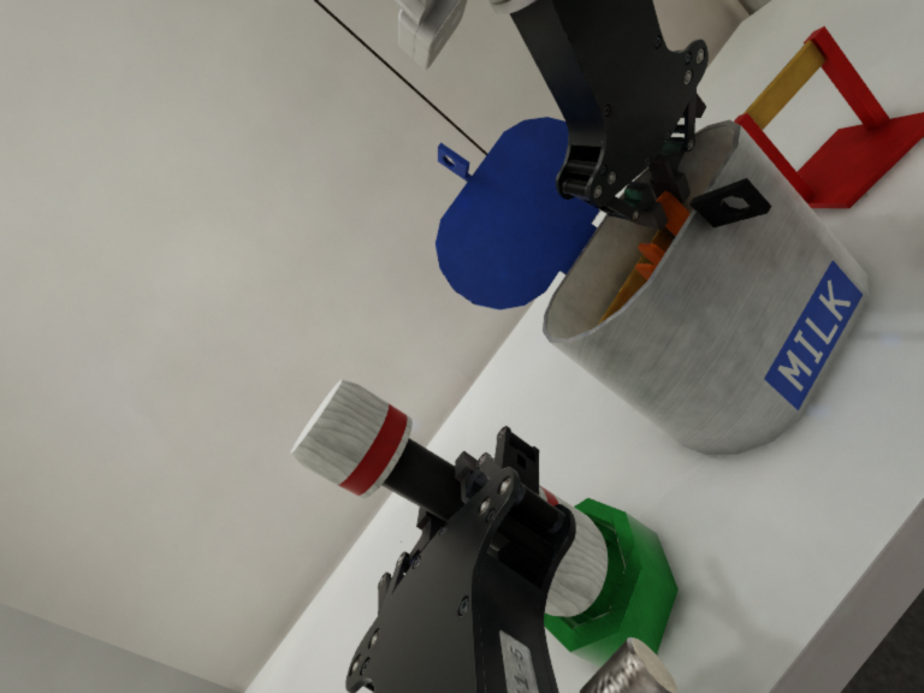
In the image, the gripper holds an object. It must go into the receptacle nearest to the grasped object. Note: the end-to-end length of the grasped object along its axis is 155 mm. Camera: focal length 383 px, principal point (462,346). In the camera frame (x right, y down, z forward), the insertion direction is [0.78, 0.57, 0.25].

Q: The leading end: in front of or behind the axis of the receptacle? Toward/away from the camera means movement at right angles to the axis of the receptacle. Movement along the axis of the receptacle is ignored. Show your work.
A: Leading end at (570,564), receptacle at (579,565)
Gap along the axis ≈ 16.6 mm
Pushed straight in, it lands at (592,577)
Its miss has a component of 16.3 px toward the viewer
Scale that way ≈ 1.41 px/mm
Offset = 16.3 / 1.41 = 11.6 mm
=> in front

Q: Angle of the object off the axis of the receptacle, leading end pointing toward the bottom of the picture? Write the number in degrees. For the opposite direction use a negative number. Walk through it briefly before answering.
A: Leading end at (570,564)
50 mm back along its center line: (500,523)
If it were straight, that would be at (500,522)
The difference has a component of 0.7 px toward the bottom of the picture
At about 2.11 px/mm, that's 0.7 / 2.11 = 0.3 mm
Its back end leans asin(0.3 / 50) = 0° that way
=> 0

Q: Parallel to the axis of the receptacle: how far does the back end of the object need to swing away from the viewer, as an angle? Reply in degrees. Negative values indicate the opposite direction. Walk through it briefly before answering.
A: Leading end at (570,564)
50 mm back along its center line: (500,523)
If it were straight, that would be at (500,522)
The difference has a component of 1.0 px toward the viewer
At about 1.11 px/mm, that's 1.0 / 1.11 = 0.9 mm
Its back end leans asin(0.9 / 50) = 1° that way, so its leading end points away from the viewer
=> 1
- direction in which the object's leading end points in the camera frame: [0.78, 0.57, 0.27]
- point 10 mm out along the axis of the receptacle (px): (567,558)
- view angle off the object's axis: 47°
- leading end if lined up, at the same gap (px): (558,553)
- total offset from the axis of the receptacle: 11.8 mm
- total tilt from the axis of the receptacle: 1°
